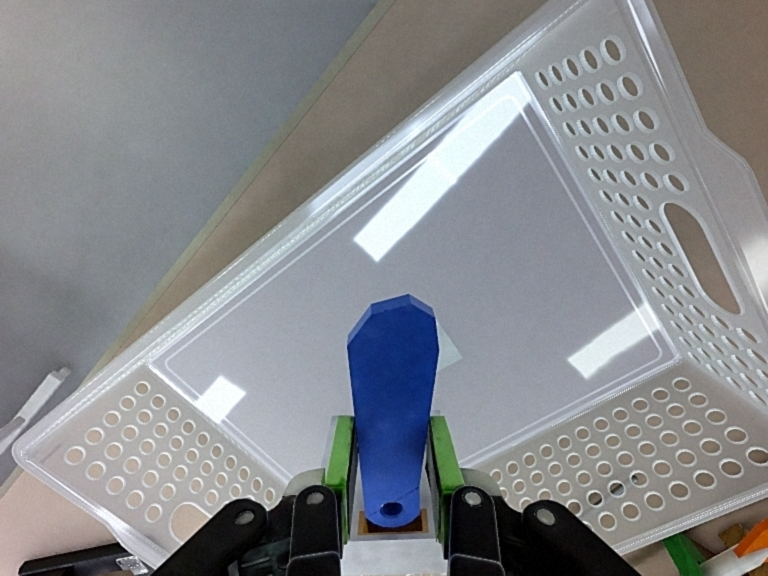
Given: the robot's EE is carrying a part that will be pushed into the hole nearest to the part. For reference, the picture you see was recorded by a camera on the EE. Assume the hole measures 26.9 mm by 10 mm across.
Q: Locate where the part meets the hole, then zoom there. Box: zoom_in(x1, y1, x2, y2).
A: zoom_in(270, 336, 510, 576)
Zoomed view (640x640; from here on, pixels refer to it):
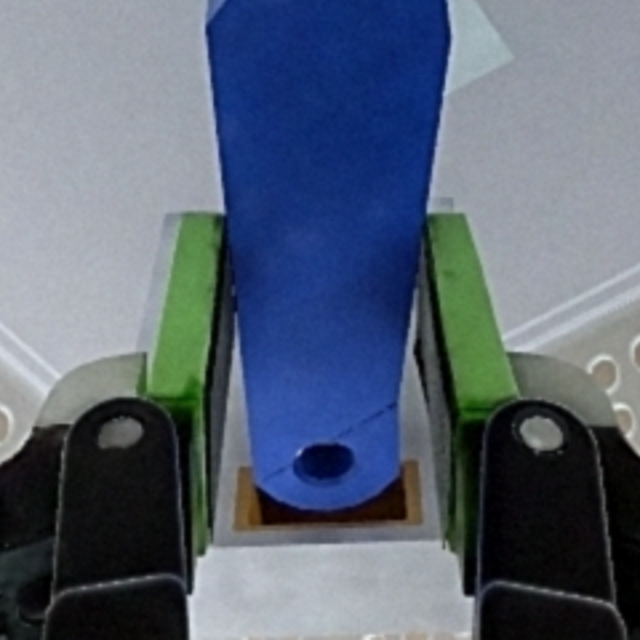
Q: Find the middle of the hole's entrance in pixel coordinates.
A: (327, 494)
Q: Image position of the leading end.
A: (325, 490)
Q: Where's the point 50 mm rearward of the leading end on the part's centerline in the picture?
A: (325, 276)
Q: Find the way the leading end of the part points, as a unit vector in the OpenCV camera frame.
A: [0.01, 0.90, 0.43]
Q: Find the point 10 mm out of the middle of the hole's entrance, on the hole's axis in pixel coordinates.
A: (322, 454)
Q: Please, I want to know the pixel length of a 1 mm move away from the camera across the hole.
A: 5.5
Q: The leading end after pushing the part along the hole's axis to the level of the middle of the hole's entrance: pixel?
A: (326, 496)
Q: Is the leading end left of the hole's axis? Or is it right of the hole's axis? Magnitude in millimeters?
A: 0 mm
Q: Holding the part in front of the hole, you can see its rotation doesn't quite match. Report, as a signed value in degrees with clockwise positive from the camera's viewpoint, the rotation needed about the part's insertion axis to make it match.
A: +3 degrees
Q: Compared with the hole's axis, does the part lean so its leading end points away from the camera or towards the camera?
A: away
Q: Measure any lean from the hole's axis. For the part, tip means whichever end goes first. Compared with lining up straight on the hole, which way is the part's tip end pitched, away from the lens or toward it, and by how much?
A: Away from the lens, 3°
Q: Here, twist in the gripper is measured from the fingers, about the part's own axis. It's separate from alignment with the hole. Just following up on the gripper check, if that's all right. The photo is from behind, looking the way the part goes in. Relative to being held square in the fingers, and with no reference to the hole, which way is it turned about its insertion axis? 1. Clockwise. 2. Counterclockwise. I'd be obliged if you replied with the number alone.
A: 2
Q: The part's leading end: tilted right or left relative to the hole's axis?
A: left
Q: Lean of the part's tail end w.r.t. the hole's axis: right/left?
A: right
